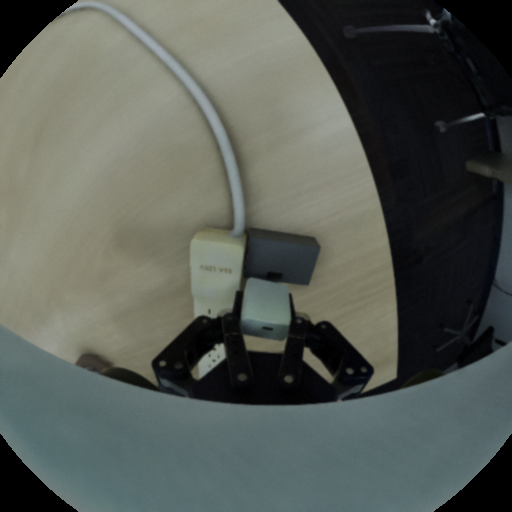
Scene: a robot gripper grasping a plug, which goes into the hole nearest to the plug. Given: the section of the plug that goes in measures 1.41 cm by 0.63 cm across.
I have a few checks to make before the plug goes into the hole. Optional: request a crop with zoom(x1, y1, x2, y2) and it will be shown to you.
zoom(220, 240, 320, 340)
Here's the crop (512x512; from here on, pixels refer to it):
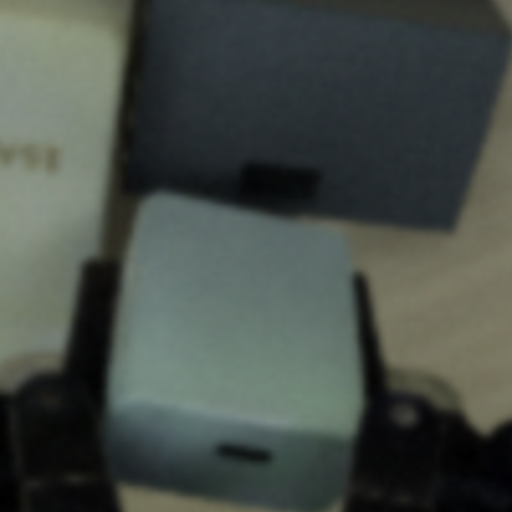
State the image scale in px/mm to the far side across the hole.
4.4
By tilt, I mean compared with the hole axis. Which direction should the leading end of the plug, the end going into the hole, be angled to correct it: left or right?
left
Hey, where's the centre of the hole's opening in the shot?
(279, 182)
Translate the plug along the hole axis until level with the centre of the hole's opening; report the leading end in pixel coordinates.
(236, 191)
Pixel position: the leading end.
(236, 199)
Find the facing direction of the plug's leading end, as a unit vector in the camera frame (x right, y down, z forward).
[0.04, -0.54, 0.84]
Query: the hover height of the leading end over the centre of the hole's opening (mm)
3.0 mm
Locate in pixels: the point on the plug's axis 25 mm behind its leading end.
(236, 290)
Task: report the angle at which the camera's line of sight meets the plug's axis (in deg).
39°
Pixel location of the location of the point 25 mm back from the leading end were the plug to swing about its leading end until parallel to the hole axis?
(241, 280)
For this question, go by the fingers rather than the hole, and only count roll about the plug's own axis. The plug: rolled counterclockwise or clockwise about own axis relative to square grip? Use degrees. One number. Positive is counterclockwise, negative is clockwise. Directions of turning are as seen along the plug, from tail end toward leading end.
-12
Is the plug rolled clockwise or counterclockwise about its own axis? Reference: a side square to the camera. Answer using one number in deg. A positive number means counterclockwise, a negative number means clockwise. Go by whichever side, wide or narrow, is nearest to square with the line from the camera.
-16
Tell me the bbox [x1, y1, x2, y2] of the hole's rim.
[237, 161, 321, 202]
